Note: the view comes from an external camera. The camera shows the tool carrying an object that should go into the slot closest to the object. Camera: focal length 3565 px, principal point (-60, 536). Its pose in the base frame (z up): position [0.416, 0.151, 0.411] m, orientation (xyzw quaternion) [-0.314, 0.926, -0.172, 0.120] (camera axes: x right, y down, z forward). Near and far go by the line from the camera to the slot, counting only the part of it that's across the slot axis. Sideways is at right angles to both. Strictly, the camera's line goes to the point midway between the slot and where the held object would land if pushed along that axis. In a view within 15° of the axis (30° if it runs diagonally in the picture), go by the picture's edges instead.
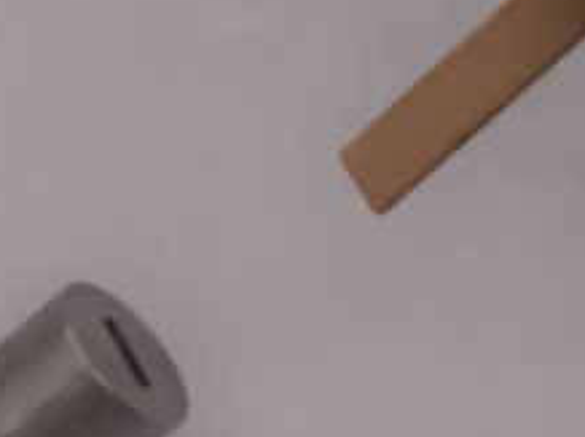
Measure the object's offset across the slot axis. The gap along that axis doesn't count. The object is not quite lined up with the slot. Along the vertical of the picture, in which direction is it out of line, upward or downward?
Downward

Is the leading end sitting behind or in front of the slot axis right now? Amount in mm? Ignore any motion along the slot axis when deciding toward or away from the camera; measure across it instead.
behind, 4 mm

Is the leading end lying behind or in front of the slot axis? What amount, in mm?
behind, 4 mm

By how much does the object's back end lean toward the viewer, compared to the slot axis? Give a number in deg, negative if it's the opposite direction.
3

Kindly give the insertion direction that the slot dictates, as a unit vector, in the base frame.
[0.37, 0.75, -0.55]

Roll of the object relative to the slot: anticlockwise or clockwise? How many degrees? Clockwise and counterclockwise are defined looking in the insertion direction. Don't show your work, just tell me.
anticlockwise, 2°

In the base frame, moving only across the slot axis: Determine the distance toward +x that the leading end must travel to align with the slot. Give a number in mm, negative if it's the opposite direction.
1

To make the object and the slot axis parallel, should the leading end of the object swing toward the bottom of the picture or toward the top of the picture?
up

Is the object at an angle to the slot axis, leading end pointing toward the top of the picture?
no

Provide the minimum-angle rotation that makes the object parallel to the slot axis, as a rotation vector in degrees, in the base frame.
[3, -2, 0]
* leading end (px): (357, 186)
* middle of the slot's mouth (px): (126, 352)
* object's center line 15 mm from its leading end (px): (463, 92)
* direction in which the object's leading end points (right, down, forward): [-0.65, 0.58, 0.48]
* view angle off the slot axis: 68°
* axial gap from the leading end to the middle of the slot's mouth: 30 mm
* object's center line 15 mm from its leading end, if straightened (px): (468, 94)
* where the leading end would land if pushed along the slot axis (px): (152, 358)
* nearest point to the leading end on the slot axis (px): (333, 178)
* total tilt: 3°
